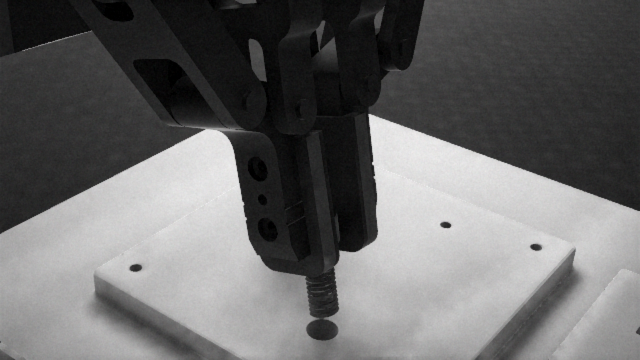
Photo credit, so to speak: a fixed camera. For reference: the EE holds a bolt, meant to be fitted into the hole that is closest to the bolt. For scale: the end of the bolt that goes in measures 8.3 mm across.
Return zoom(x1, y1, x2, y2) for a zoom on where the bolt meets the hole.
zoom(260, 240, 360, 340)
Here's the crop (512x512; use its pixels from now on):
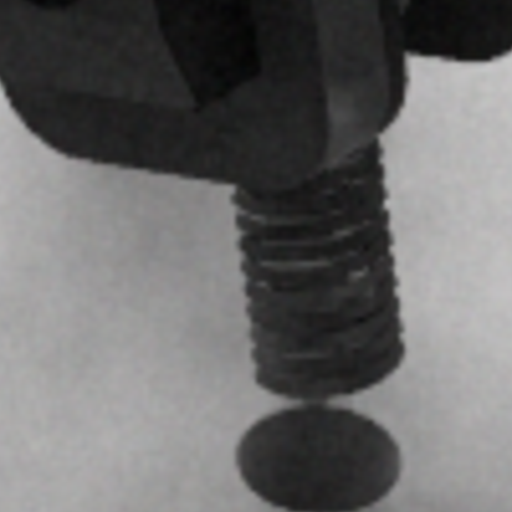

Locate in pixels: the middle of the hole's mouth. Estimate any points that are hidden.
(319, 458)

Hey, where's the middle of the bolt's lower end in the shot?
(330, 367)

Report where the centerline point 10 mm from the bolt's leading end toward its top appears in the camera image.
(310, 196)

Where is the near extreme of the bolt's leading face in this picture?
(325, 400)

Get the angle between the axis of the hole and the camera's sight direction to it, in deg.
50 deg

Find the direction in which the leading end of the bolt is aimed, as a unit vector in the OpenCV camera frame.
[0.11, 0.96, 0.27]

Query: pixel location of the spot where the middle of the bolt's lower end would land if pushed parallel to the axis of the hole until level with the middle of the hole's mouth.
(325, 460)

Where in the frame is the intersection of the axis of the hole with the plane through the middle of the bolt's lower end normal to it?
(324, 365)

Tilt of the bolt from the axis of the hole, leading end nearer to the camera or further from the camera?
Nearer

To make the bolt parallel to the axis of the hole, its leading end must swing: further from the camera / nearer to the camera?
Further

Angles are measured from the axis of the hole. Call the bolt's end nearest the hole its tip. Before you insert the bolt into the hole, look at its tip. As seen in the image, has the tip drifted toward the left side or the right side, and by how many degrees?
The right side, 9 degrees

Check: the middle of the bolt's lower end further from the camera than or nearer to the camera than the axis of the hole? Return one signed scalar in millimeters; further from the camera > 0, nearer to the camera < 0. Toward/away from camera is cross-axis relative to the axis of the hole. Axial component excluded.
-0.2
